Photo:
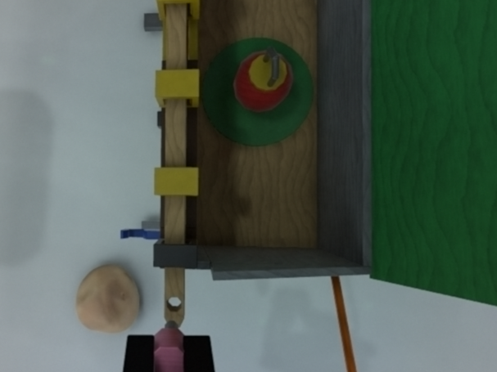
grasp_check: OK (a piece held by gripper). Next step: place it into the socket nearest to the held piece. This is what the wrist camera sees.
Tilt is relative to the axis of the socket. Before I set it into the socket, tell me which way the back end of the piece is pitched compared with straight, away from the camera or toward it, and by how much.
Away from the camera by 5°
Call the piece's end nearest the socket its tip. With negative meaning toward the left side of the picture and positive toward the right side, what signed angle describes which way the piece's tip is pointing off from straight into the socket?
-3°
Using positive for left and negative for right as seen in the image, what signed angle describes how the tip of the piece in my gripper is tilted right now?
3°
